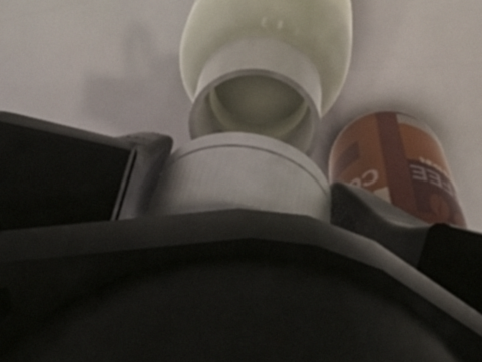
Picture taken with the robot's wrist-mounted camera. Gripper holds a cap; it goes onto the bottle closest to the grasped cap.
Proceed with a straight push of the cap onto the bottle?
Not yet. Tilt the cap's back end 2 degrees to the right and 11 degrees toward the viewer, pivoting on its leading end. Move the cap 4.4 mm toward the viewer. Then push it straight on.
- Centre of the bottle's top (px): [254, 127]
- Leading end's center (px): [244, 197]
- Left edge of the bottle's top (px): [188, 118]
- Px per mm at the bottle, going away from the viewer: 3.4
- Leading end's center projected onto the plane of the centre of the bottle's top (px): [252, 142]
